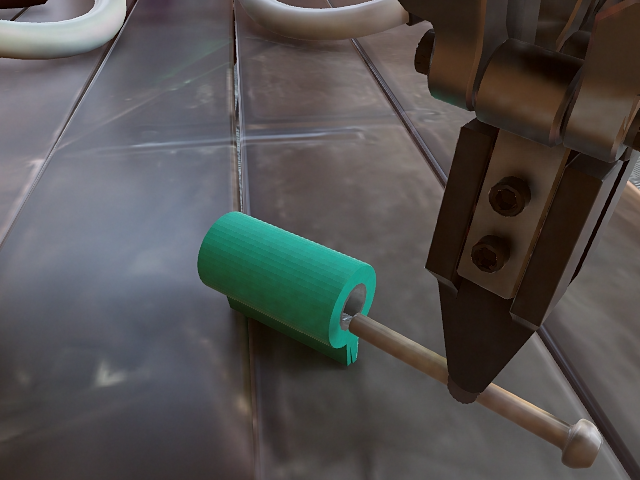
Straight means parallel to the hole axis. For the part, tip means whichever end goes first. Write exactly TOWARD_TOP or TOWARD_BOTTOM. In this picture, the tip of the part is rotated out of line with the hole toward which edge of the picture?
TOWARD_TOP
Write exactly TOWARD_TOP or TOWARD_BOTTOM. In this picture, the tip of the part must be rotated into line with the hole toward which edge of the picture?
TOWARD_BOTTOM
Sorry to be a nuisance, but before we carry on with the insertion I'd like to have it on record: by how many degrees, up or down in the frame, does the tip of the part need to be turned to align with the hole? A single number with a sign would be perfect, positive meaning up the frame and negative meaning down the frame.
-3°
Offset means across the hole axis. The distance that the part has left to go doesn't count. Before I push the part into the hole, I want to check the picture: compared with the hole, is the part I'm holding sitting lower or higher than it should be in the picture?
lower
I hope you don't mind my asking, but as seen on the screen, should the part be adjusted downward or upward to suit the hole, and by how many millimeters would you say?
Upward, 3.1 mm
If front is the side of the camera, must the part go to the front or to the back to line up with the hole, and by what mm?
To the back, 5.6 mm.
